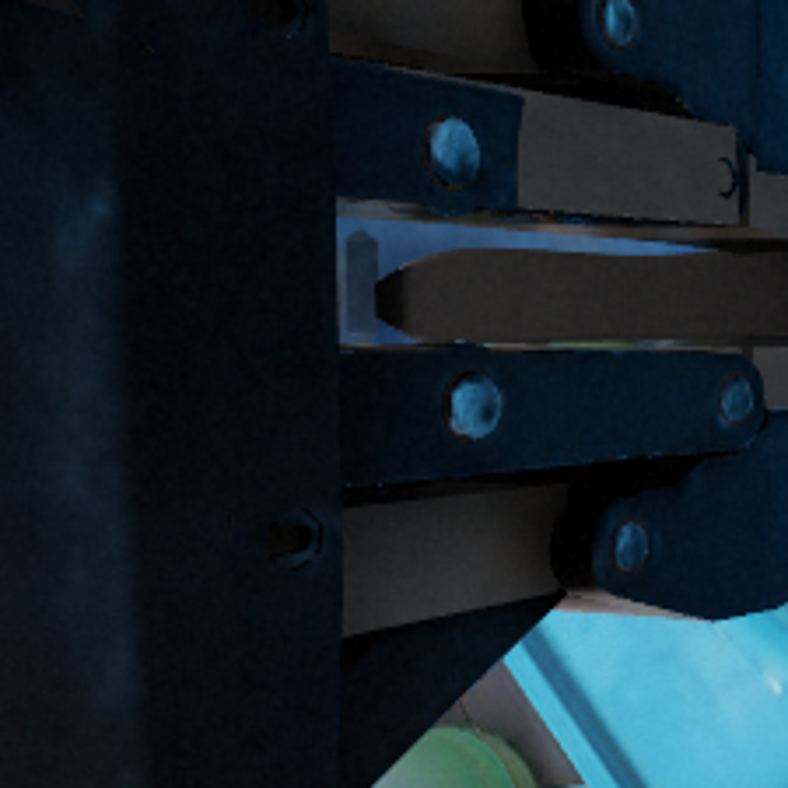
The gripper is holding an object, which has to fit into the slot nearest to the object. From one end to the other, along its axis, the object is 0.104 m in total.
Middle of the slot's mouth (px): (362, 286)
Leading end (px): (384, 300)
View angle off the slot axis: 39°
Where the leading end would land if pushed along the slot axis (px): (377, 300)
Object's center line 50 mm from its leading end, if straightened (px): (747, 301)
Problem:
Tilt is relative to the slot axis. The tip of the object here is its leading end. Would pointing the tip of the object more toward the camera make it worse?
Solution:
No
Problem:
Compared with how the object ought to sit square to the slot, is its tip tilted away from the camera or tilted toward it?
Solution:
Away from the camera
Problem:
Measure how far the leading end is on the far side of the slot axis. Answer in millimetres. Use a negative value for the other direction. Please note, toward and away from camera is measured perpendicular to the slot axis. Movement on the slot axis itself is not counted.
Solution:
1.7
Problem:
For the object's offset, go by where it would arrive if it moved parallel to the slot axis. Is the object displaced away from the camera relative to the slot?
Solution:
Yes
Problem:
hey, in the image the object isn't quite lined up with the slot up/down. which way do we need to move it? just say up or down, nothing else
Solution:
up
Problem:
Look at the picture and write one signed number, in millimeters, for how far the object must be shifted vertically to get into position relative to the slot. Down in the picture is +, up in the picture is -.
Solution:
-1.7 mm
